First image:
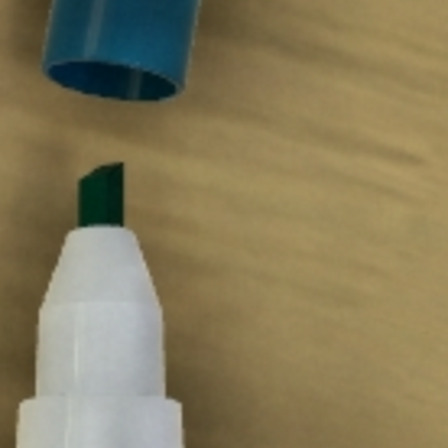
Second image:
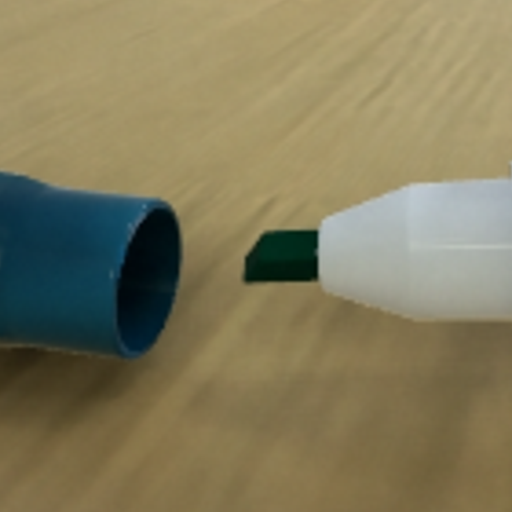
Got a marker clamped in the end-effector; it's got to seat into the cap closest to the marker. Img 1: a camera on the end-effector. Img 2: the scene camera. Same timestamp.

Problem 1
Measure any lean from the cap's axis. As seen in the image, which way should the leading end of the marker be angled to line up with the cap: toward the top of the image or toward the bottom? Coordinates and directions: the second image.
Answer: top
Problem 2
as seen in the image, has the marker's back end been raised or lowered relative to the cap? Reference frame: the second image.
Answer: it's been raised.
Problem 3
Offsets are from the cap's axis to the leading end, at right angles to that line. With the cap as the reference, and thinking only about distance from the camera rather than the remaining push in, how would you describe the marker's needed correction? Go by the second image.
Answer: Further from the camera
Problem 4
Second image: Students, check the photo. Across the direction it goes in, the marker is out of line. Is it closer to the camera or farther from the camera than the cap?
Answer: Closer
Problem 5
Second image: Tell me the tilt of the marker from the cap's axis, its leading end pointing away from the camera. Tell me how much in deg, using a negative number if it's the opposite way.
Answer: -4
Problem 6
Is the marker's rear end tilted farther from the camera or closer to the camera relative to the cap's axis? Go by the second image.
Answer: Farther
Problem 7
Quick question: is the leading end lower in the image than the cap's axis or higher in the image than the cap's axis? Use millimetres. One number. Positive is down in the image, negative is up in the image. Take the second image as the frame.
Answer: -2.4
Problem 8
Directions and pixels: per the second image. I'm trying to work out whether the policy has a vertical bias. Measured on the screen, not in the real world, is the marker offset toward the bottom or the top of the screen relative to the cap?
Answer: Top
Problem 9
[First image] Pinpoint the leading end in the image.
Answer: [105, 160]
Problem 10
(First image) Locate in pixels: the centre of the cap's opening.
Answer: [112, 81]
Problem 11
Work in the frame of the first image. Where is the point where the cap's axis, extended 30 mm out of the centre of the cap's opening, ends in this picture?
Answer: [60, 377]
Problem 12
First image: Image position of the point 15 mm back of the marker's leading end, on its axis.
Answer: [104, 310]
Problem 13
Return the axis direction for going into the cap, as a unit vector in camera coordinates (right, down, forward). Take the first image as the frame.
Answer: [0.17, -0.99, -0.03]
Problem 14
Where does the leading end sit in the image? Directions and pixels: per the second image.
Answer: [240, 262]
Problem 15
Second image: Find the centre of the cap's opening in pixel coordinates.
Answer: [150, 278]
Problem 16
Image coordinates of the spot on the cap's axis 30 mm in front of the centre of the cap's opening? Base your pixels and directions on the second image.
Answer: [475, 319]
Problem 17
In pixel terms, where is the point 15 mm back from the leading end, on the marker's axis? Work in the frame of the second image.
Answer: [407, 256]
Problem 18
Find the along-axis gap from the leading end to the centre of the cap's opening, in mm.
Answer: 8.4
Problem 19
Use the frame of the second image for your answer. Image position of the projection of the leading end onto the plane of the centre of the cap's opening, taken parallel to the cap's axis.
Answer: [149, 251]
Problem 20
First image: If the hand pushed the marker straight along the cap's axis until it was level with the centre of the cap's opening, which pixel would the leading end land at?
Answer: [120, 75]
